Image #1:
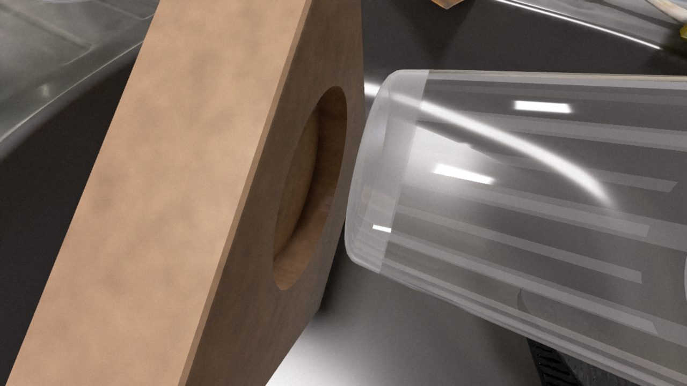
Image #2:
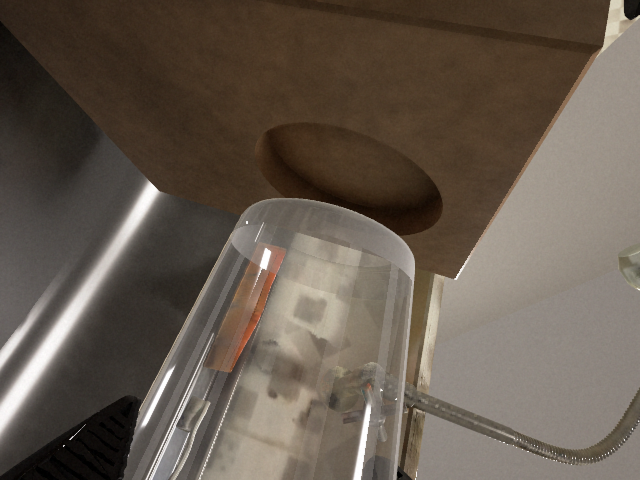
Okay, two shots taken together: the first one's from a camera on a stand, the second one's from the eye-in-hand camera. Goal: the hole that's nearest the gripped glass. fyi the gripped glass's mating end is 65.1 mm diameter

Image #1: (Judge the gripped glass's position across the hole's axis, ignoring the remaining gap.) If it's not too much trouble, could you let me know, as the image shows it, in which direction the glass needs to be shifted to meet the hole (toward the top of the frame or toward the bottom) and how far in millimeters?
Toward the bottom of the frame, 11 mm

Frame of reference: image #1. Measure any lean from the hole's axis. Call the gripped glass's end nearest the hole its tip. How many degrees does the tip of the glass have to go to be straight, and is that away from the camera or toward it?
4°, toward the camera

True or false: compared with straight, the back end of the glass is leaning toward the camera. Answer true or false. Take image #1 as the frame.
true

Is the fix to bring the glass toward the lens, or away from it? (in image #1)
Toward the lens, 4 mm.
